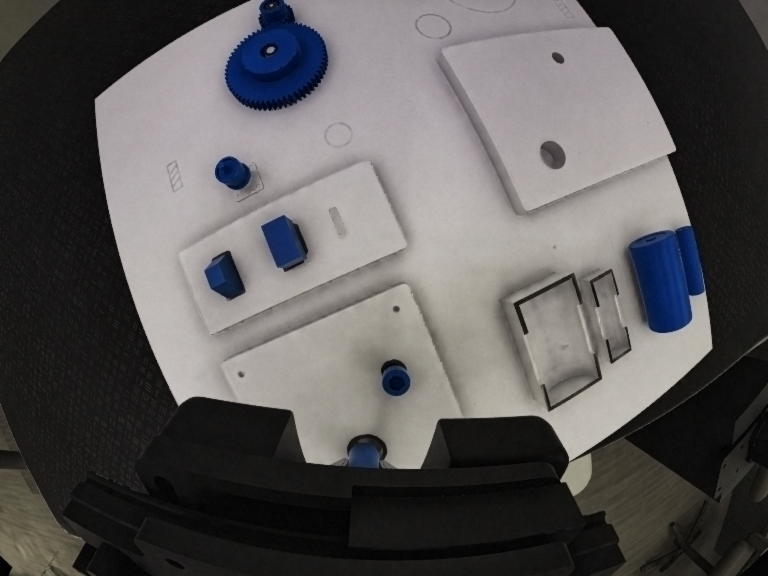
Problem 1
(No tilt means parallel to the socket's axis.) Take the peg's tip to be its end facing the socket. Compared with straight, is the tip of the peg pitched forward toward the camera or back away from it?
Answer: The tip is pitched back away from the camera.

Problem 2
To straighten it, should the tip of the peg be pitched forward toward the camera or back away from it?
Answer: The tip should be pitched forward toward the camera.

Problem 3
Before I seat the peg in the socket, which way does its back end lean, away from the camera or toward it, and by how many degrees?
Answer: Toward the camera, by 9.9 degrees.

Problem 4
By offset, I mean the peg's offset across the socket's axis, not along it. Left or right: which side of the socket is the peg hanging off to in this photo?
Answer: left
